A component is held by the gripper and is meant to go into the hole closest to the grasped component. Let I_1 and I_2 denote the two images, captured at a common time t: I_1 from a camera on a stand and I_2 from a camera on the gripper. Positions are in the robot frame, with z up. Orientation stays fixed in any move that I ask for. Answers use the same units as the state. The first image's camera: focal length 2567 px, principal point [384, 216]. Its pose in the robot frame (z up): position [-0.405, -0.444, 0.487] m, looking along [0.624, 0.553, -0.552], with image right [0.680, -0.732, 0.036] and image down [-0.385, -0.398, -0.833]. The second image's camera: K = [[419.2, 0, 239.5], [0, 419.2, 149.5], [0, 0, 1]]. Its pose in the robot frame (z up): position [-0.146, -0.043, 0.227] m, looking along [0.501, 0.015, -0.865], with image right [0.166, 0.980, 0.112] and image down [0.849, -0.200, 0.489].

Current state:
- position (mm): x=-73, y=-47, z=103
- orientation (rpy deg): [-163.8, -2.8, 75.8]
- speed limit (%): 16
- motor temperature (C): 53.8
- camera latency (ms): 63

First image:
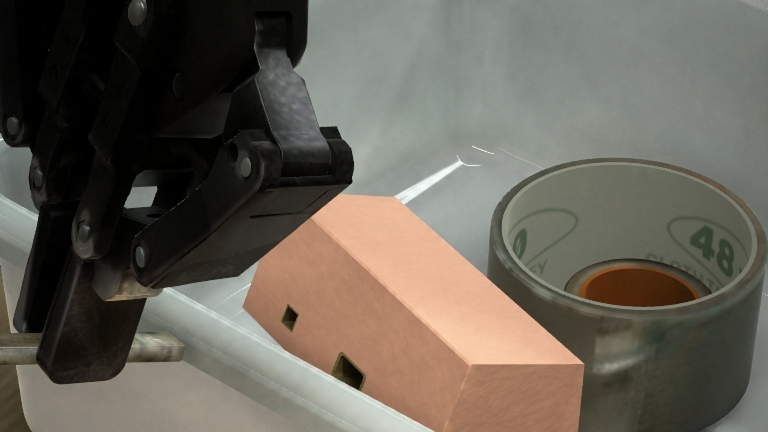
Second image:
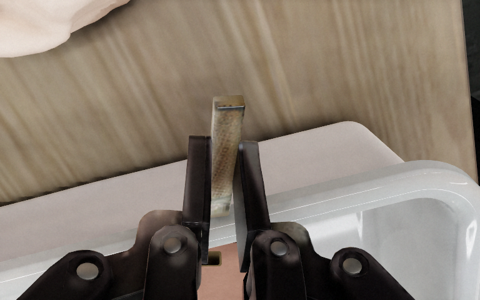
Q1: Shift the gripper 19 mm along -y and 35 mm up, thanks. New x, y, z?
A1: x=-73, y=-66, z=138
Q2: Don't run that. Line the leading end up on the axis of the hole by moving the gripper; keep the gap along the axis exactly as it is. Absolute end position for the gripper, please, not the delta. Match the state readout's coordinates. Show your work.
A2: Now at x=-73, y=-47, z=103
Move by x=-3, y=1, z=-8
x: -73 - 3 = -76
y: -47 + 1 = -46
z: 103 - 8 = 95
=> x=-76, y=-46, z=95
